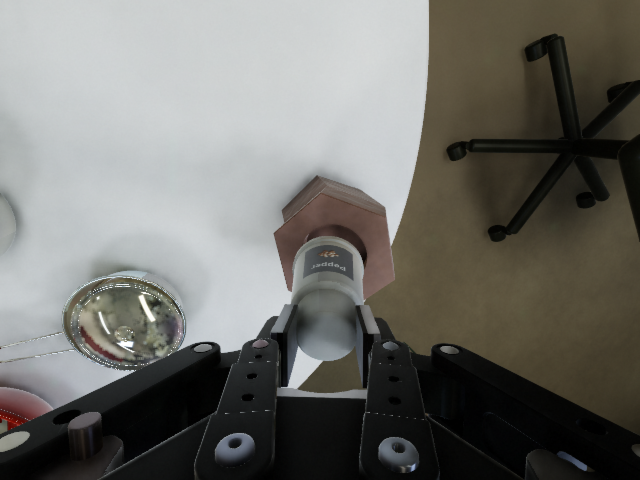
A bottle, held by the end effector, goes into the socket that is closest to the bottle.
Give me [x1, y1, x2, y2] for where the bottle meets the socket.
[230, 160, 430, 360]
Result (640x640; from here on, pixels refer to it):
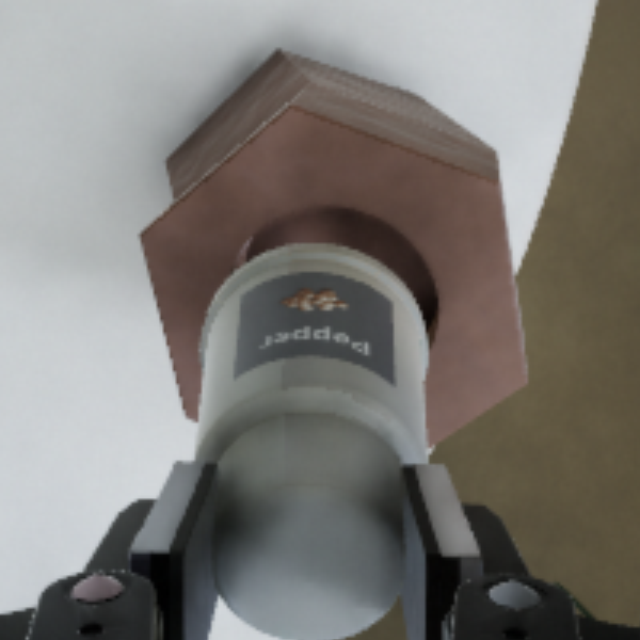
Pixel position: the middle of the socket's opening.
(330, 308)
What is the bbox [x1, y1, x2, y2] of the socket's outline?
[226, 206, 438, 404]
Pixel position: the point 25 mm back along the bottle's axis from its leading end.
(312, 407)
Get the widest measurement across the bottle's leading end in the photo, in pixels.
224
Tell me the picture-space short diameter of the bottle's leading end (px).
200
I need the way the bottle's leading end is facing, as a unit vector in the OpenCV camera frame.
[0.04, -0.37, 0.93]
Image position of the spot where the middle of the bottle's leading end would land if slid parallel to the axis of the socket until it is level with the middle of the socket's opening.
(328, 306)
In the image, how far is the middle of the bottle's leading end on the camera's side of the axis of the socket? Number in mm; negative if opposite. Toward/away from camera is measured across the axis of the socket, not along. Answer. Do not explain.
0
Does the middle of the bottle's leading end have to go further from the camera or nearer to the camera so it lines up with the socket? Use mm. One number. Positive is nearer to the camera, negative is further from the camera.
0
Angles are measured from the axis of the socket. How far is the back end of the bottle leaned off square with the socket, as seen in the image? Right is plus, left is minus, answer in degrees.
8.5°
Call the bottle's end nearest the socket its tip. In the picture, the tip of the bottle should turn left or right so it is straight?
right
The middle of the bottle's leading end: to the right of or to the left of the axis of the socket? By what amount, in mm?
1 mm left
